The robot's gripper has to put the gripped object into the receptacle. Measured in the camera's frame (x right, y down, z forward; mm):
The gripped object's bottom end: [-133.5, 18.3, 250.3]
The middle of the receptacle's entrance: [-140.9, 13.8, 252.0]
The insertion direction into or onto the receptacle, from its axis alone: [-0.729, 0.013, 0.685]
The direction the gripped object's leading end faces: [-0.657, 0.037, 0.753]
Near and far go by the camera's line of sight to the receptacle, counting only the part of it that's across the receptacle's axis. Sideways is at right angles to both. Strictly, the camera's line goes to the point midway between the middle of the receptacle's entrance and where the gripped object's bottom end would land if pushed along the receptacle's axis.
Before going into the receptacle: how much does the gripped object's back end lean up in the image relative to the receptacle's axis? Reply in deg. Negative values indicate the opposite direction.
1
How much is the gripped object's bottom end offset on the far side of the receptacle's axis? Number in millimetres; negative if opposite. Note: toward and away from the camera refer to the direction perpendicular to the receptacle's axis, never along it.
4.4
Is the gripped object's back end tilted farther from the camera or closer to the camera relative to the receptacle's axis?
closer
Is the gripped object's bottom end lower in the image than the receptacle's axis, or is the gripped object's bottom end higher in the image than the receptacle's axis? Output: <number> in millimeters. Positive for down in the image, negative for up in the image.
4.0
